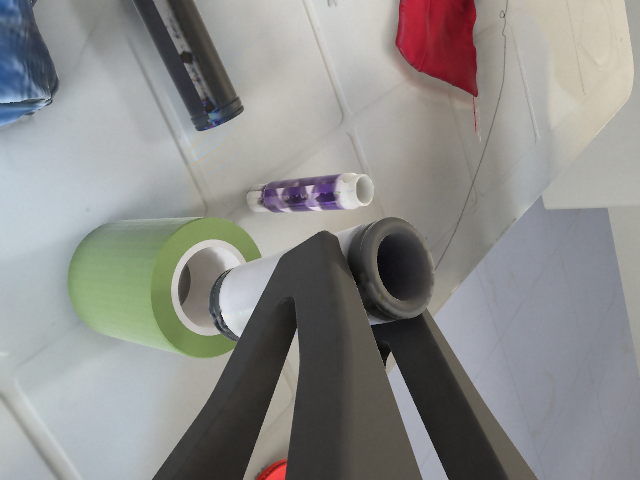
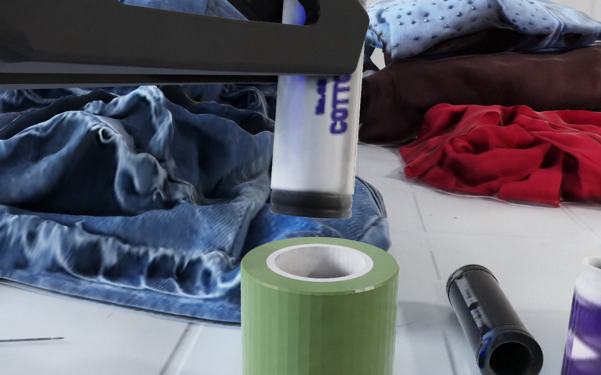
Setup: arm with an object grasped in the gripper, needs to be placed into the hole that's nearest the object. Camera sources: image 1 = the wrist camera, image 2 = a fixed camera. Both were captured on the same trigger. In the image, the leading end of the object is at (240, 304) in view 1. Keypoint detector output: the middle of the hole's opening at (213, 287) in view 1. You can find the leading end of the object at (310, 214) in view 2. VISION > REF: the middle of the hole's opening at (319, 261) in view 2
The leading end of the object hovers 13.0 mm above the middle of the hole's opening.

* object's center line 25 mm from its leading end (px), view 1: (299, 290)
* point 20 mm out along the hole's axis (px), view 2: (321, 184)
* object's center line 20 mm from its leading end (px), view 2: (316, 132)
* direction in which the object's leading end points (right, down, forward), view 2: [-0.07, 1.00, 0.02]
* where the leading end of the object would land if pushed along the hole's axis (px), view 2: (309, 265)
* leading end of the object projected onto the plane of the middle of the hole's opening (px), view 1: (211, 300)
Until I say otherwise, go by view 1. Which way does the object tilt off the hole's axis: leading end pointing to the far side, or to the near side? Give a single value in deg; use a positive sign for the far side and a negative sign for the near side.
+7
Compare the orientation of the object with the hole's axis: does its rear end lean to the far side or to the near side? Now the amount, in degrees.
7 deg to the near side
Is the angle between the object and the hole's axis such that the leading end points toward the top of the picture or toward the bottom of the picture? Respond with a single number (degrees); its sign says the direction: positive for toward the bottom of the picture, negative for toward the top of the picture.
+11
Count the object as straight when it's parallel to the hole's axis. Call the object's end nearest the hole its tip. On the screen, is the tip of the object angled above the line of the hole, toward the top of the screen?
No
